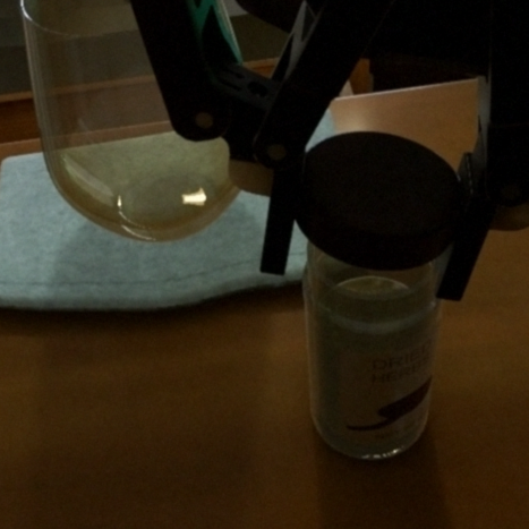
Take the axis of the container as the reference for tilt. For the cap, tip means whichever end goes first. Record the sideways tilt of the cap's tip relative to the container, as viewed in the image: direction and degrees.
Left, 10°
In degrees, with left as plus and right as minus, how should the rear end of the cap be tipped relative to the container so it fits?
+10°
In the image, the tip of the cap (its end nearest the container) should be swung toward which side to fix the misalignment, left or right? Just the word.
right
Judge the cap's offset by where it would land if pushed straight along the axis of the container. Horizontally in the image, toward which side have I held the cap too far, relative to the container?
The left.
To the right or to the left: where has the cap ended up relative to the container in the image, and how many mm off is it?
To the left, 1 mm
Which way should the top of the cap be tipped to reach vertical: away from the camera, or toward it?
toward
